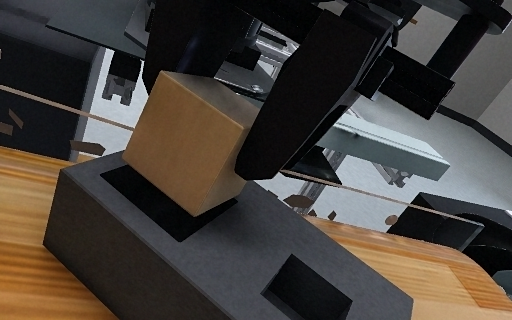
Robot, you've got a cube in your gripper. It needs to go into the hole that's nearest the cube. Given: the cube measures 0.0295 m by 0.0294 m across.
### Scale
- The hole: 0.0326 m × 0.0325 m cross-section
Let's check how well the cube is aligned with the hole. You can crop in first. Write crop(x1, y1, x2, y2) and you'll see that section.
crop(50, 80, 290, 320)
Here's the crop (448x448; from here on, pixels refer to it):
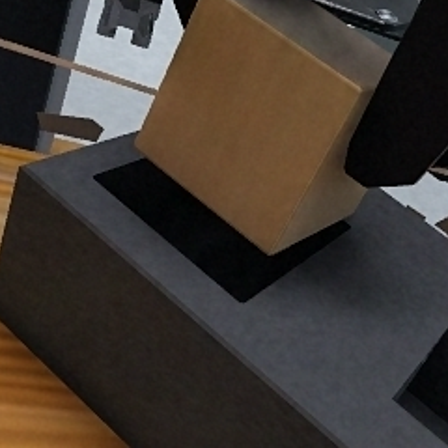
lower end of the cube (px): (250, 184)
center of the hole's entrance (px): (232, 203)
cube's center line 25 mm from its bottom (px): (315, 60)
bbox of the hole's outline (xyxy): [90, 129, 352, 304]
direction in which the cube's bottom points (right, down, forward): [-0.48, 0.82, 0.32]
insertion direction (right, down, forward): [-0.42, 0.79, 0.45]
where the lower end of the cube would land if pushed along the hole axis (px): (244, 198)

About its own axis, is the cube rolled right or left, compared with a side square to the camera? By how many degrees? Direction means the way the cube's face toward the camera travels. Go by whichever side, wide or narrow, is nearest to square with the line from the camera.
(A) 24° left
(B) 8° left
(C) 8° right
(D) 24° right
A

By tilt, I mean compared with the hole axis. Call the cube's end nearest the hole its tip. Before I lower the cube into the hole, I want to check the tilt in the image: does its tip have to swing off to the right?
Yes

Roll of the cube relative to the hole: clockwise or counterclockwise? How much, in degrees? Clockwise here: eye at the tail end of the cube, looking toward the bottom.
0°

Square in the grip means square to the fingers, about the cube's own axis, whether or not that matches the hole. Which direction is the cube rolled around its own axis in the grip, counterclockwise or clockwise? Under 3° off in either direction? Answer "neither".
neither

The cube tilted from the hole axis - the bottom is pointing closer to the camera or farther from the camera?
closer

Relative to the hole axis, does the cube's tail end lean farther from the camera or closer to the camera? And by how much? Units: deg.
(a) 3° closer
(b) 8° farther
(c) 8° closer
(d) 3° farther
b

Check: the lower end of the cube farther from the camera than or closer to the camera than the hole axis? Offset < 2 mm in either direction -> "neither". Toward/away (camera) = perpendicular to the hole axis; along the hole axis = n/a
farther

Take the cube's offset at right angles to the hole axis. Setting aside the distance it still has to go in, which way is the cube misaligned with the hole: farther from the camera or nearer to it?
Farther
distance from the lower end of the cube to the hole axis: 3.1 mm
